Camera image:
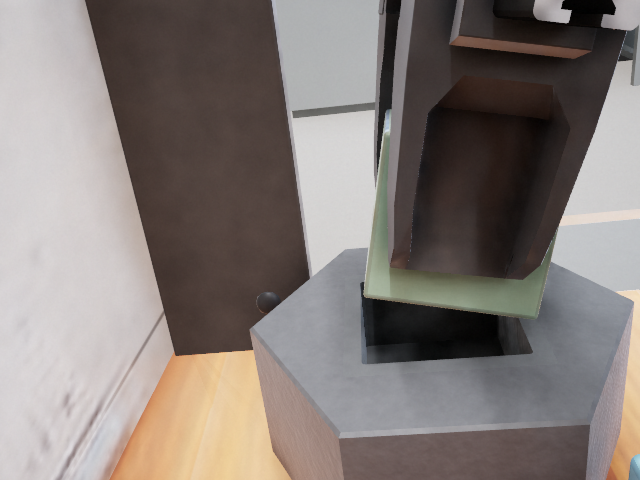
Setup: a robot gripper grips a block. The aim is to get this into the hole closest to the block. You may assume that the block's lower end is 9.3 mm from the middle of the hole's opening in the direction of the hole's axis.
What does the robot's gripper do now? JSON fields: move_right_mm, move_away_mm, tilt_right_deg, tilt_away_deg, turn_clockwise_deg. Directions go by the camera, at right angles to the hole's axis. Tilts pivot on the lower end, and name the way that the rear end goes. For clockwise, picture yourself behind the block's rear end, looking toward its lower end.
{"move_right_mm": -1.5, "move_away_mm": 2.0, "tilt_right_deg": -11, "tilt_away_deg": -7, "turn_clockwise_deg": -3}

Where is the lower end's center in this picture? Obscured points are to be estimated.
(442,277)

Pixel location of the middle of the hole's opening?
(436,313)

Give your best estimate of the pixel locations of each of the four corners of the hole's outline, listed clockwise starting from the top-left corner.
(360,281), (498,271), (533,353), (361,364)

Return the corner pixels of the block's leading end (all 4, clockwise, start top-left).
(368,241), (507,259), (537,322), (362,299)

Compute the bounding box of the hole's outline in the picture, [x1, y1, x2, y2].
[360, 271, 533, 364]

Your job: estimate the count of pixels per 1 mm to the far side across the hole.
2.7

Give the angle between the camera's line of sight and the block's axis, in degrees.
68 deg

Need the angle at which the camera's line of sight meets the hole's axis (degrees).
58 deg

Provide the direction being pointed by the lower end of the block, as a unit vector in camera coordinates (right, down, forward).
[-0.09, 0.94, 0.34]

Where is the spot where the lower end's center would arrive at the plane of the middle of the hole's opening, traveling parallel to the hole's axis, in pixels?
(444,318)

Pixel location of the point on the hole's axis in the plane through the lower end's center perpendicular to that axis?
(434,272)

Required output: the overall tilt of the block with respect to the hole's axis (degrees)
13 deg
